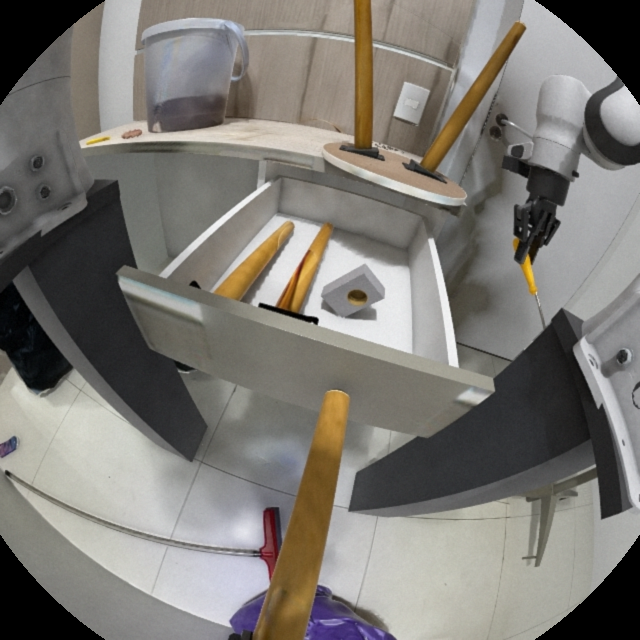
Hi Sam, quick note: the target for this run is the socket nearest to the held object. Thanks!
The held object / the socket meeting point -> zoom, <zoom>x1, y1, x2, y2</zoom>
<zoom>190, 130, 530, 470</zoom>
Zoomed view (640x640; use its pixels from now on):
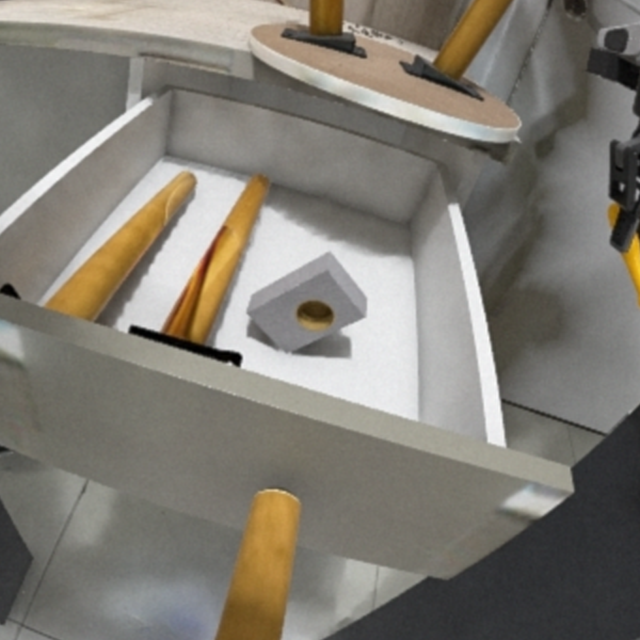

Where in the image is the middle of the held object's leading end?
[278, 494]

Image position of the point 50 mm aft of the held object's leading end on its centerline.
[260, 587]

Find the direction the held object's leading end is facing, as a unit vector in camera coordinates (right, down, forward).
[0.19, -0.63, 0.75]

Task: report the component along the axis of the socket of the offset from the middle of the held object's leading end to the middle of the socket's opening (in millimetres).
148.7 mm

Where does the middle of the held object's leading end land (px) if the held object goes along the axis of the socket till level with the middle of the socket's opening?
[316, 301]

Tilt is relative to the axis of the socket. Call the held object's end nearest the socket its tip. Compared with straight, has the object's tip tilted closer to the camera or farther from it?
Farther from the camera.

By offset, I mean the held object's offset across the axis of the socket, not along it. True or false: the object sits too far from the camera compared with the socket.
False

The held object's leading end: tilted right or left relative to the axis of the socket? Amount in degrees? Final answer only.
Left, 1°

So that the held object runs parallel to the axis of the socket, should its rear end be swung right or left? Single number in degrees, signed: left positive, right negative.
1
